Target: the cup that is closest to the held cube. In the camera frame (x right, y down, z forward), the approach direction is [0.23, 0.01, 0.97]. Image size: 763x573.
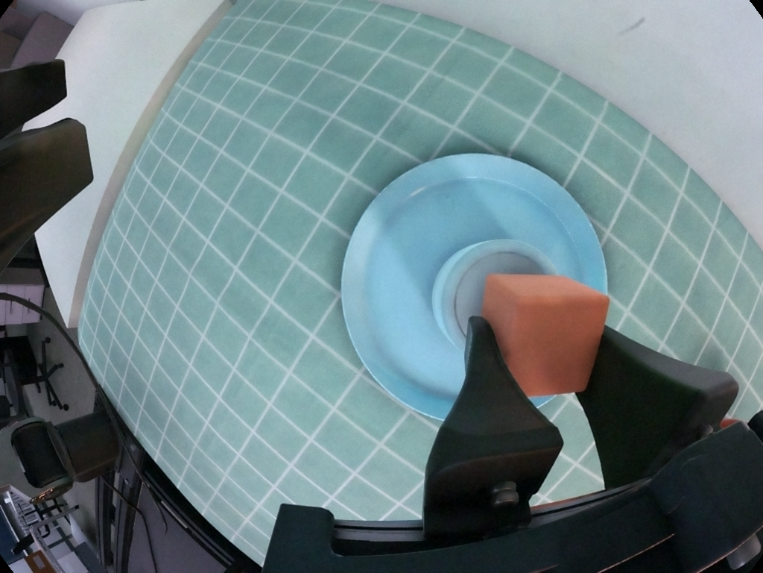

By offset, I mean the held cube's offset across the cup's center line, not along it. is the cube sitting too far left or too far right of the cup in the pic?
too far right
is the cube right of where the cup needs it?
yes
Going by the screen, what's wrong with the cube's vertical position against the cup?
It's low
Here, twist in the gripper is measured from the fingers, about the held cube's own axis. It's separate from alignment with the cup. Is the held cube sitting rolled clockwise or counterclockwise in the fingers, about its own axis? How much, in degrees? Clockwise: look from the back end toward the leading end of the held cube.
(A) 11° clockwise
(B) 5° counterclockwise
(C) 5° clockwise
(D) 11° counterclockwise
C
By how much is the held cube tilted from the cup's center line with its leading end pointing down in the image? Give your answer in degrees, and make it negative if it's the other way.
-14
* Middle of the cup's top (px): (505, 304)
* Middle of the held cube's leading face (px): (521, 317)
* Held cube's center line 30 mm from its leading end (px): (552, 348)
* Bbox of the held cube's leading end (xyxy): [474, 271, 566, 357]
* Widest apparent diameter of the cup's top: 128 px
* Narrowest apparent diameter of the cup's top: 123 px
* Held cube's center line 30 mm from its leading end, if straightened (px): (541, 325)
